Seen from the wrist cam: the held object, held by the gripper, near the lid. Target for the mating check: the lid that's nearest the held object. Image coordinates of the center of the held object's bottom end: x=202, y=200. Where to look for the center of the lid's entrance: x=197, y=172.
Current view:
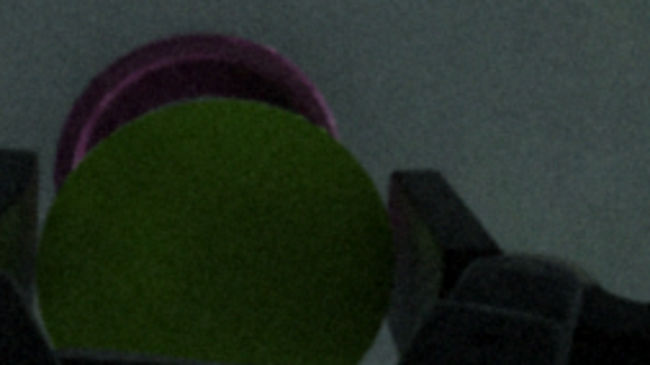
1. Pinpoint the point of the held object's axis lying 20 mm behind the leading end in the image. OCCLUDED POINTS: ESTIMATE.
x=202, y=228
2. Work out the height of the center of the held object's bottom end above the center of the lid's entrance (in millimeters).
7.7
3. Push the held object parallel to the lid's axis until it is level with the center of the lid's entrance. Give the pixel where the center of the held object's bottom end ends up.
x=202, y=187
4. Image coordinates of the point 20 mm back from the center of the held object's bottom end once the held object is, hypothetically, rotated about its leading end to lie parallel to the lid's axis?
x=205, y=237
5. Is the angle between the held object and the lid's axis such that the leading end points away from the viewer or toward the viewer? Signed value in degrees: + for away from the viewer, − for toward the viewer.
4
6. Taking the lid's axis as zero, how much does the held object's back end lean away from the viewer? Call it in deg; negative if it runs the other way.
-4
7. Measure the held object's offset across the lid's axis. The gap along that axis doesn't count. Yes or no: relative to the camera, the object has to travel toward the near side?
Yes
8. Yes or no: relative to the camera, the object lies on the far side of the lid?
Yes
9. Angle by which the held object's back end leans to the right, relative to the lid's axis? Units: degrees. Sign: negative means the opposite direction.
-1
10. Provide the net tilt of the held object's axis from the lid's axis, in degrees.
4
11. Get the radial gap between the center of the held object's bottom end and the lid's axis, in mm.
2.9
